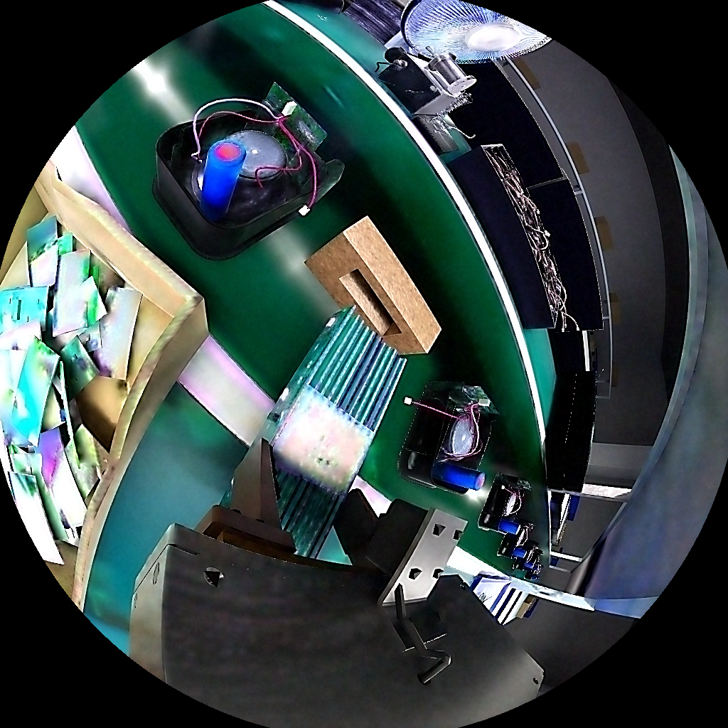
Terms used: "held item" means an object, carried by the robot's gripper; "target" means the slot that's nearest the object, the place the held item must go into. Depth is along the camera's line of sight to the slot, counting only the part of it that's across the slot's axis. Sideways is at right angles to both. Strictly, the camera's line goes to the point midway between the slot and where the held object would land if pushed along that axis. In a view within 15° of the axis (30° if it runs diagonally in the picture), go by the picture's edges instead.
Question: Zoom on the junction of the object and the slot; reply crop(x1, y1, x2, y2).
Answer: crop(200, 190, 530, 520)
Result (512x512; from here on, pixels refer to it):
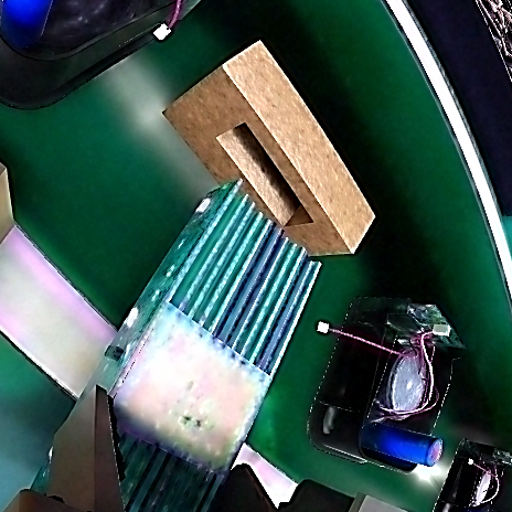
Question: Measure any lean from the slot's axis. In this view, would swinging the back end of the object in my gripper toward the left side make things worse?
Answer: No
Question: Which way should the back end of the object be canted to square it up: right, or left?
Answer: It should be canted left.
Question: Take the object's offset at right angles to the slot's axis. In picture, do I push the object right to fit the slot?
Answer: No
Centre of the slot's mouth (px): x=265, y=179
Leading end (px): x=267, y=227
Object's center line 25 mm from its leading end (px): x=245, y=269
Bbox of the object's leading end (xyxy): [209, 176, 323, 268]
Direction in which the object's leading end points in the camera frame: [0.41, -0.79, 0.45]
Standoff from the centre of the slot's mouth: 22 mm
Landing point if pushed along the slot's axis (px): x=290, y=199
